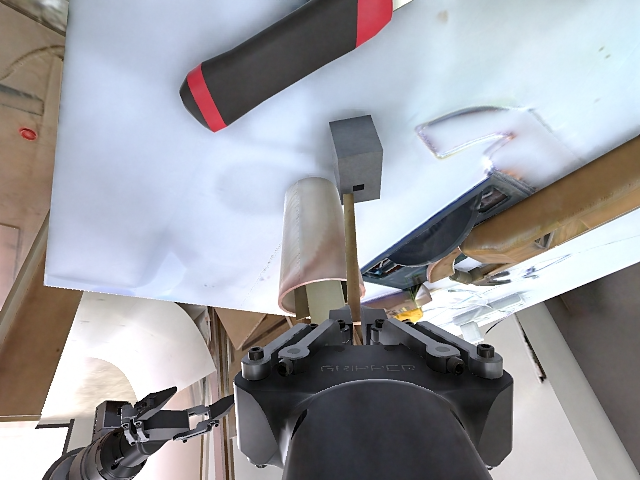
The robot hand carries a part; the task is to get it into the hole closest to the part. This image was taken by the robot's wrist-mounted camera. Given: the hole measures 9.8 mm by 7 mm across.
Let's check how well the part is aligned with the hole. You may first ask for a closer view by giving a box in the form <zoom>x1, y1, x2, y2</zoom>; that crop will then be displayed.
<zoom>310, 130, 410, 230</zoom>
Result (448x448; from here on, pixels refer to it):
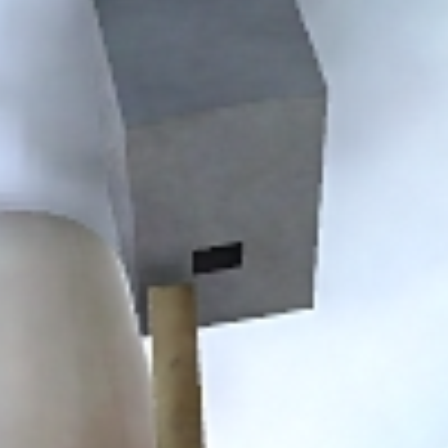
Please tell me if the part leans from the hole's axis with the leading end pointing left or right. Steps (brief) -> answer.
Leading end at (171, 295)
30 mm back along its center line: (178, 423)
If it were straight, that would be at (202, 420)
The difference has a component of 23.4 px left
At about 5.61 px/mm, that's 23.4 / 5.61 = 4.2 mm
Its rear end leans asin(4.2 / 30) = 8° that way, so its leading end points right
=> right
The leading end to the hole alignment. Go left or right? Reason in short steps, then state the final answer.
Leading end at (171, 295), hole at (217, 258)
Gap along the axis ≈ 5.1 mm
Pushed straight in, it lands at (166, 275)
Its miss has a component of 53.4 px left
Scale that way ≈ 5.27 px/mm
Offset = 53.4 / 5.27 = 10.1 mm
=> right
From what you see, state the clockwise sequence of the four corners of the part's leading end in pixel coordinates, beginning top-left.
(148, 286), (194, 283), (194, 304), (149, 306)
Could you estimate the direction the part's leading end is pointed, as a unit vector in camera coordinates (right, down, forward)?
[0.00, -0.84, 0.55]
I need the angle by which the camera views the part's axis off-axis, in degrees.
49°
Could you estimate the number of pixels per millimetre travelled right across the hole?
5.3
